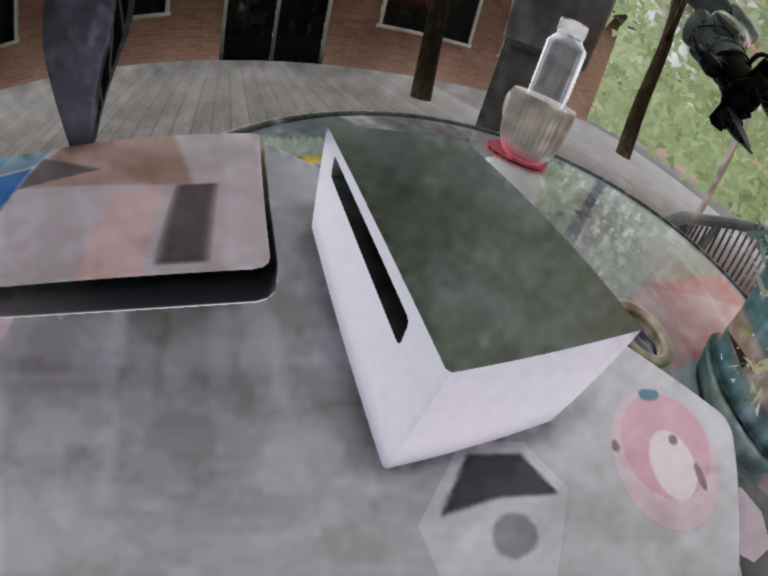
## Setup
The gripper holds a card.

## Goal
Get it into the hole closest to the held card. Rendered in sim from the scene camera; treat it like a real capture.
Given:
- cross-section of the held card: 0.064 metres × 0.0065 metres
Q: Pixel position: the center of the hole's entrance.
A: (358, 226)

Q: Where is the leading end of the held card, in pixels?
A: (267, 191)

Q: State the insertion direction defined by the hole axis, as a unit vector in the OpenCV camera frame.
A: [0.93, -0.04, 0.37]

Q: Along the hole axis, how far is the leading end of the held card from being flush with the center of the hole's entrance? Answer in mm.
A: 21.0 mm

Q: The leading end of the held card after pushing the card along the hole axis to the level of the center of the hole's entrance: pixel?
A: (357, 193)

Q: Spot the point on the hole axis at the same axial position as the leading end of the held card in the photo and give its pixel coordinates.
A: (267, 227)

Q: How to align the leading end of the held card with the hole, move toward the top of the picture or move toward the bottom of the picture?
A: down

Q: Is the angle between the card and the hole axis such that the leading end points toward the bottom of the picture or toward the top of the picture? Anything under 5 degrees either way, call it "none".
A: none

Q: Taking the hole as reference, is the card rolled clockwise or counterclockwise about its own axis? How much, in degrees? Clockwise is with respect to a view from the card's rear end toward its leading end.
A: counterclockwise, 2 degrees
